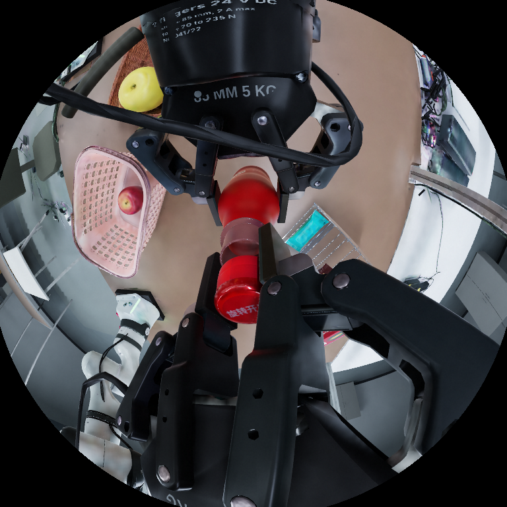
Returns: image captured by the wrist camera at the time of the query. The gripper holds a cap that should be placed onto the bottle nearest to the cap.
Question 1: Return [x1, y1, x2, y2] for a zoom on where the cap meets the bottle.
[190, 230, 300, 340]
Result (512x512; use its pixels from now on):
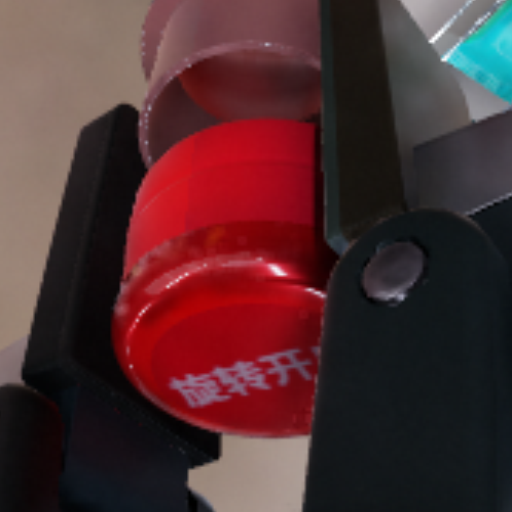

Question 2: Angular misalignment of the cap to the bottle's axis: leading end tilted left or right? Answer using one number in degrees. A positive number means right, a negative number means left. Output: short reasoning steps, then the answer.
Leading end at (270, 221)
10 mm back along its center line: (267, 294)
If it were straight, that would be at (267, 290)
The difference has a component of 0.6 px right
At about 10.55 px/mm, that's 0.6 / 10.55 = 0.1 mm
Its back end leans asin(0.1 / 10) = 1° that way, so its leading end points left
Answer: -1

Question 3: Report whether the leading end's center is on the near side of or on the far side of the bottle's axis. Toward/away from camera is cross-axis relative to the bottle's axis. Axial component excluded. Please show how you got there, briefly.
Leading end at (270, 221), bottle at (253, 144)
Gap along the axis ≈ 2.9 mm
Pushed straight on, it lands at (271, 203)
Its miss has a component of 57.5 px to the far side
Scale that way ≈ 7.54 px/mm
Offset = 57.5 / 7.54 = 7.6 mm
Answer: far side

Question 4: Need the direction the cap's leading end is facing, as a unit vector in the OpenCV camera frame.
[0.01, -0.61, 0.79]

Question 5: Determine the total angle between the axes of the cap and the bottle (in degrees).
4 degrees
